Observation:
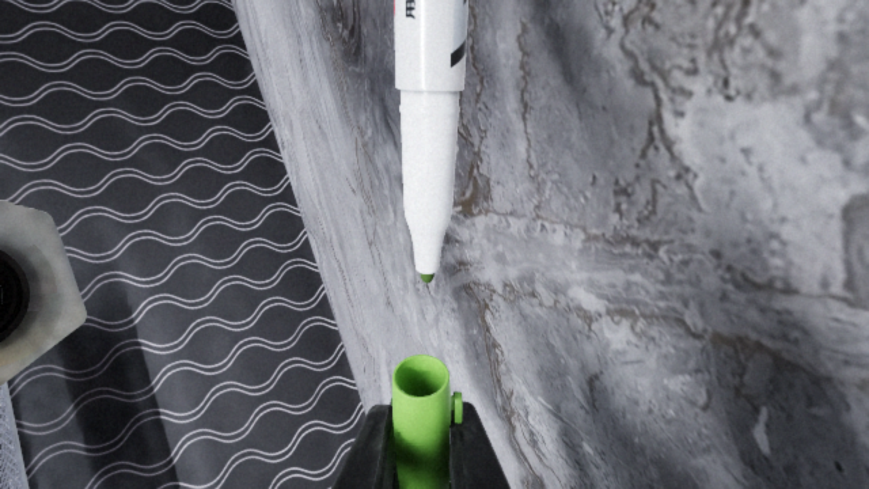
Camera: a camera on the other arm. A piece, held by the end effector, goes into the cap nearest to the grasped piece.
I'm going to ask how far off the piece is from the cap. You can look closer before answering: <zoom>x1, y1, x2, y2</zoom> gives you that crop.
<zoom>190, 50, 610, 470</zoom>
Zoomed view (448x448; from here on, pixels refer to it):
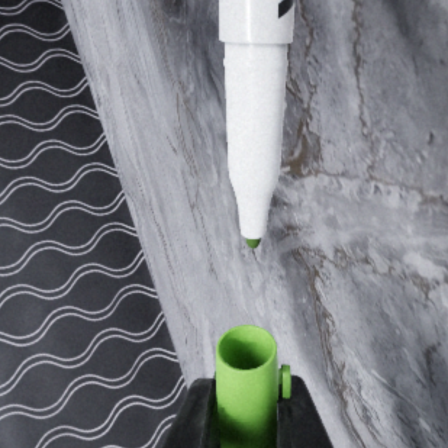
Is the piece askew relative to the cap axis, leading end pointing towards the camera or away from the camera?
towards
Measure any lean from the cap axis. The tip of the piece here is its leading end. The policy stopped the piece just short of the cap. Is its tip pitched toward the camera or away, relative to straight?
Its tip is pitched toward the camera.
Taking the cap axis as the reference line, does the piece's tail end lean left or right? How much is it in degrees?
right, 2 degrees
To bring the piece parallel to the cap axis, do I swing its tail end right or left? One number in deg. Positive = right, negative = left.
-2
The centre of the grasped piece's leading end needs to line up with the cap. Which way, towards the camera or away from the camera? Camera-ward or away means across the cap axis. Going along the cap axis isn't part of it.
towards
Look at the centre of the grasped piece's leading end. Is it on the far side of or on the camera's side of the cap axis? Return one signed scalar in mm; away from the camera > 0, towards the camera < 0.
5
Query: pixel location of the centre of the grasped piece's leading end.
x=253, y=248
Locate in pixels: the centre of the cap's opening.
x=246, y=347
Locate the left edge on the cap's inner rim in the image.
x=219, y=347
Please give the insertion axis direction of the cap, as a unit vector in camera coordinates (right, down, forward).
[0.00, 0.85, 0.53]
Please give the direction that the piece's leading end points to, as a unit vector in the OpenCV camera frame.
[-0.02, 0.91, 0.41]
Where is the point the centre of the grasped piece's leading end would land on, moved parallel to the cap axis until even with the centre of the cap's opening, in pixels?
x=254, y=327
